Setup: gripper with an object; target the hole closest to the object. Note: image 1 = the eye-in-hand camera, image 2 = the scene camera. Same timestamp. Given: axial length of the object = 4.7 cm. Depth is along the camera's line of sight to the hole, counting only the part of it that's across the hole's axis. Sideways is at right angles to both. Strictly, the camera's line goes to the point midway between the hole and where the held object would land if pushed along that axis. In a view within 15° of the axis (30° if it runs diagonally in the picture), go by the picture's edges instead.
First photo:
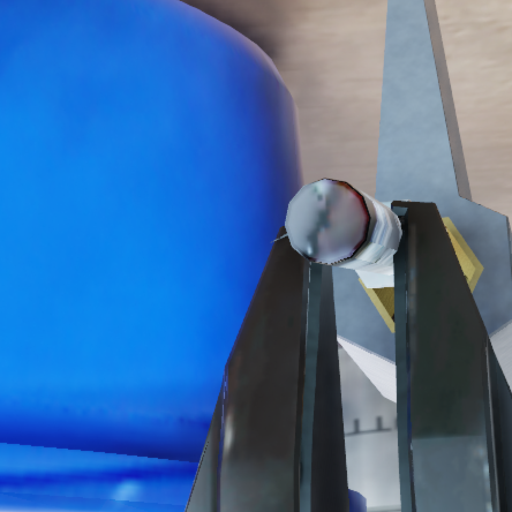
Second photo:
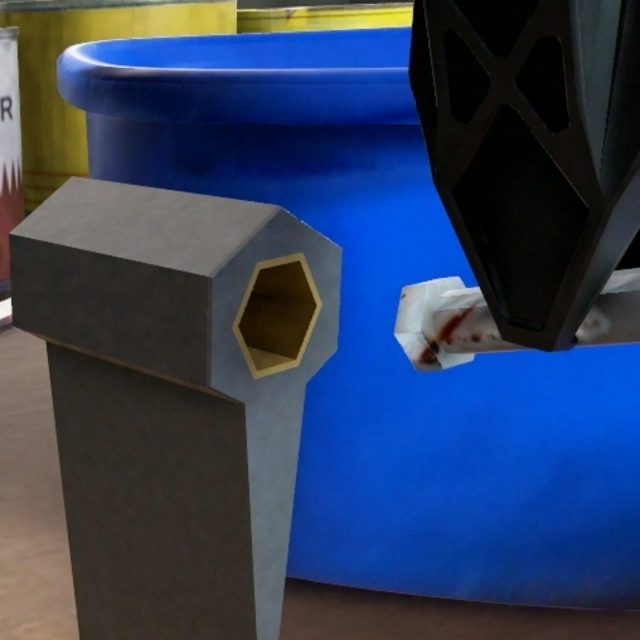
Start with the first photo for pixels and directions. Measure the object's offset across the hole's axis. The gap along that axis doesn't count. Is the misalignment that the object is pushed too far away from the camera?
No
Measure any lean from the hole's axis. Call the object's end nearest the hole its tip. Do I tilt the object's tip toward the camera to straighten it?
Yes.
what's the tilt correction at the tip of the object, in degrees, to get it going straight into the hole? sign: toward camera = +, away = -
+15°
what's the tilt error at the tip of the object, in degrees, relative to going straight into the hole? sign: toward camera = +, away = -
-15°
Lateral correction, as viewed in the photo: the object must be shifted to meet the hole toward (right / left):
Right
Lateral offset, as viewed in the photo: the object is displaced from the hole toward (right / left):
Left
